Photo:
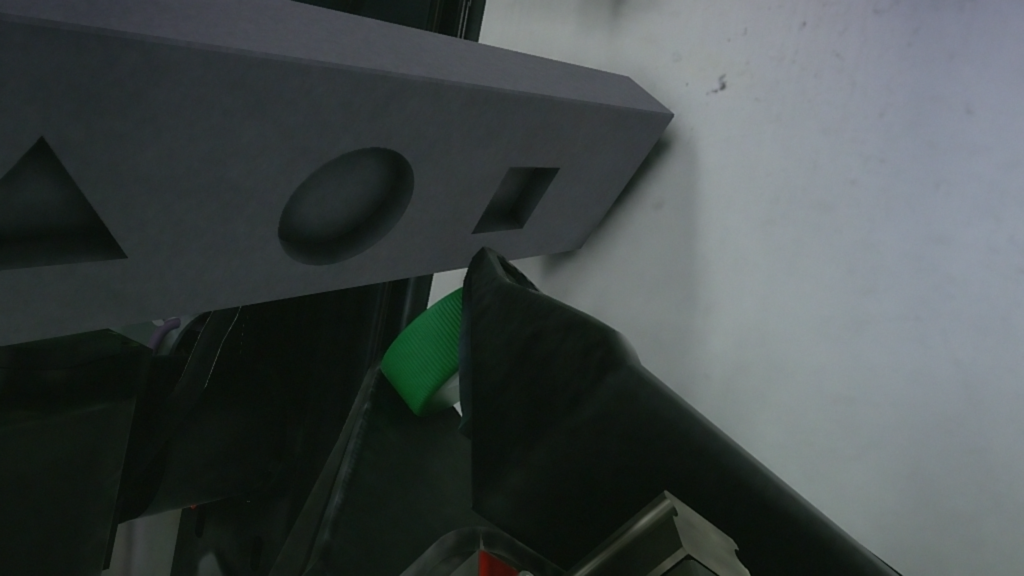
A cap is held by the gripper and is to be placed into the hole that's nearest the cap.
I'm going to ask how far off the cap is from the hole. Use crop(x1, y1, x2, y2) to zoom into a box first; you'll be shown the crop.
crop(200, 50, 580, 430)
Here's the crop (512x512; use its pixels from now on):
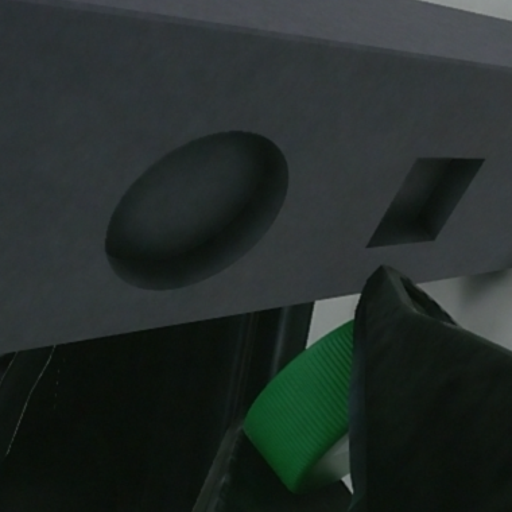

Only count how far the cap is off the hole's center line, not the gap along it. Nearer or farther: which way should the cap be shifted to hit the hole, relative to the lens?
Nearer

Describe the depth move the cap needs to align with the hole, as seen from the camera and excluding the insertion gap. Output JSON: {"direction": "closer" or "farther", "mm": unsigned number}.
{"direction": "closer", "mm": 4.5}

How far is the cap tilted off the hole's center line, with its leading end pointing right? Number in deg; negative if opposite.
0

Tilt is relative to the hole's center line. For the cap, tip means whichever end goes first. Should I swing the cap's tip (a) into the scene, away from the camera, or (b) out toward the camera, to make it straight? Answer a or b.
a

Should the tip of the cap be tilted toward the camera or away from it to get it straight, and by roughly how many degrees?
Away from the camera, 7°
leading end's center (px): (323, 373)
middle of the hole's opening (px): (202, 215)
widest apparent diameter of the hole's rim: 206 px
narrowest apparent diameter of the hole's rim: 128 px
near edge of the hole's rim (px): (158, 159)
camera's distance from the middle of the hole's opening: 14.9 cm

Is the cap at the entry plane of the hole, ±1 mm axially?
no
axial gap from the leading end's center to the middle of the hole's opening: 0.0344 m
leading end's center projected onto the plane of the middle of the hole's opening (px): (209, 230)
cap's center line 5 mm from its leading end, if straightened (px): (342, 397)
